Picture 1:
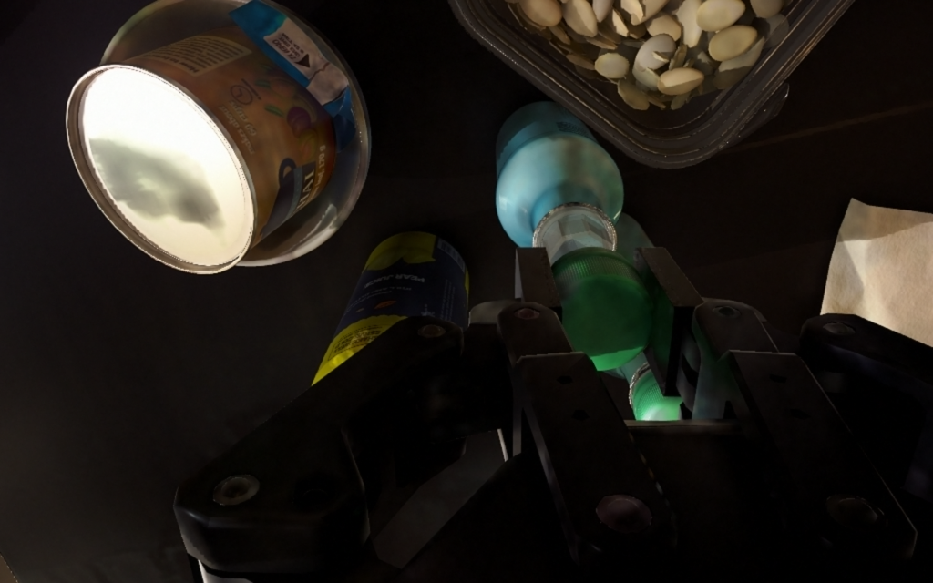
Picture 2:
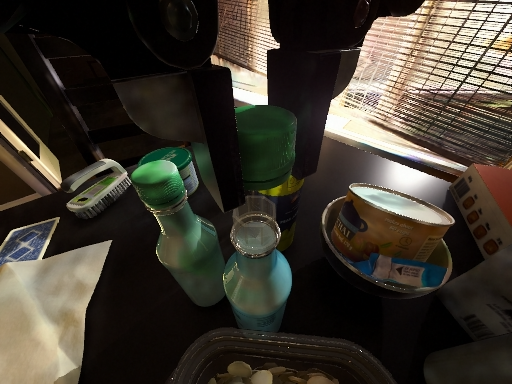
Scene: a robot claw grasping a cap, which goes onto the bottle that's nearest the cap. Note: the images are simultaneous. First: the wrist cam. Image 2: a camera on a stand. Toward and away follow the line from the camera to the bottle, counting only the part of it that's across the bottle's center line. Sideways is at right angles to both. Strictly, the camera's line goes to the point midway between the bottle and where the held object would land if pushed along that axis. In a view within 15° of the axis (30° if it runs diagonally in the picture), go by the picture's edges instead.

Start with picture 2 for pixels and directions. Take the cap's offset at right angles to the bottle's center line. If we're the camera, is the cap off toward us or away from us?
toward us

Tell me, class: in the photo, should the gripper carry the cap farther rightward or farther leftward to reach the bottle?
It should carry it farther leftward.

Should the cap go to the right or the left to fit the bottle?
It should go to the left.

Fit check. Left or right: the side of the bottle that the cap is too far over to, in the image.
Right
